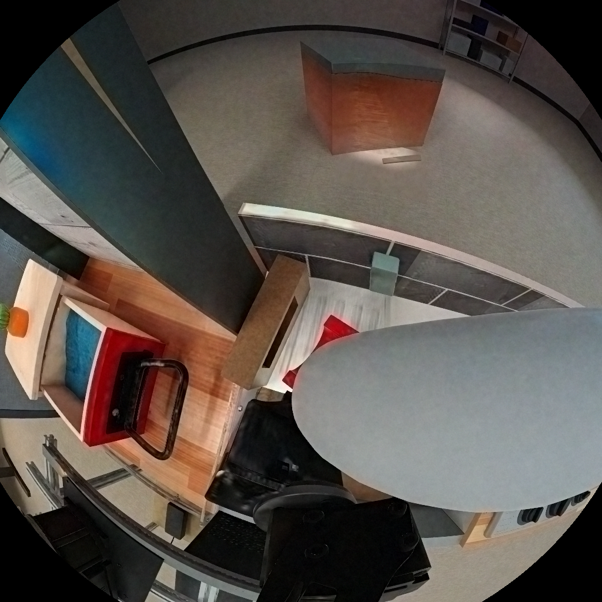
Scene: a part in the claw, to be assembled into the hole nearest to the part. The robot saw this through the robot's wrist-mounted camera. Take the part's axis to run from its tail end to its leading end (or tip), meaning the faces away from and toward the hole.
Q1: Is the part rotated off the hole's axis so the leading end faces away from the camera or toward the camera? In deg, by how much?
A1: away, 13°

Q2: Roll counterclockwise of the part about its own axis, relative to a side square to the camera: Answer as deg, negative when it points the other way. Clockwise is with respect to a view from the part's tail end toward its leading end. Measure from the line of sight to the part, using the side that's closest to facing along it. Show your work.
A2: Across its leading end, its midline runs from (286, 382) to (333, 319)
Square to the camera, that would run from (287, 382) to (333, 319)
So it's rolled about 2° clockwise
Answer: -2

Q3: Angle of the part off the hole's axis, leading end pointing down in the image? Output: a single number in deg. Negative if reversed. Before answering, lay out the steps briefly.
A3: Leading end at (310, 350)
10 mm back along its center line: (320, 358)
If it were straight, that would be at (322, 355)
The difference has a component of 2.7 px down in the image
At about 1.29 px/mm, that's 2.7 / 1.29 = 2.1 mm
Its tail end leans asin(2.1 / 10) = 12° that way, so its leading end points up in the image
Answer: -12
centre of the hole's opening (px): (281, 333)
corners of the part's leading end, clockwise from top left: (330, 313), (335, 324), (292, 383), (281, 380)
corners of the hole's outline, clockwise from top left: (294, 295), (298, 305), (269, 368), (261, 367)
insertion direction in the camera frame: [-0.91, -0.37, 0.19]
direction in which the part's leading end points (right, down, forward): [-0.76, -0.49, 0.42]
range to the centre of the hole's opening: 20.0 cm

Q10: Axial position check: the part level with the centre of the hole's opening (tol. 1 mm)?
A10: no
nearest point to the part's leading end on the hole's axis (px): (312, 347)
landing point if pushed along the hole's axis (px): (278, 336)
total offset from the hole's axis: 6.8 mm
